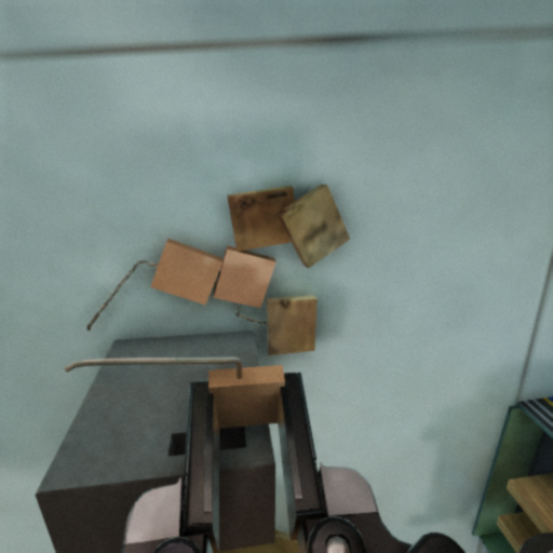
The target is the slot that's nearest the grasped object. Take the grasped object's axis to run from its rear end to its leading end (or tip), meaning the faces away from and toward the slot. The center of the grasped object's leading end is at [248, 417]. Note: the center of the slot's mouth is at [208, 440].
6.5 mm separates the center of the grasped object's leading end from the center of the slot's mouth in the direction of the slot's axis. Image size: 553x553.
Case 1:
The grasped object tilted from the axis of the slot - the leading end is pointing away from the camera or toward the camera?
away

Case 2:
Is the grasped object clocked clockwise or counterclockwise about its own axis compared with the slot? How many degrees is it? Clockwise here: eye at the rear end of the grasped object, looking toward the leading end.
clockwise, 2°

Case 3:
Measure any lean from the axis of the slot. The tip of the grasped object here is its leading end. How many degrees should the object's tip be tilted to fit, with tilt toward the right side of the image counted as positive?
-2°

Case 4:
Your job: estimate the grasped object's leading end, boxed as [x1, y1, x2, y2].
[215, 407, 280, 428]

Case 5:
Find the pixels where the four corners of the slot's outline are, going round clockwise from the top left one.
[171, 433], [245, 426], [246, 447], [167, 456]

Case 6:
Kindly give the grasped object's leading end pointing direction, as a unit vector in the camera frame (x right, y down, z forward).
[-0.04, 0.74, 0.67]

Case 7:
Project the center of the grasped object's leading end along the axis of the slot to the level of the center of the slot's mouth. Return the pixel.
[248, 432]

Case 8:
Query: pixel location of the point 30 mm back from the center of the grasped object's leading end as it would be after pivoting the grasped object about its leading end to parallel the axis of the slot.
[245, 338]
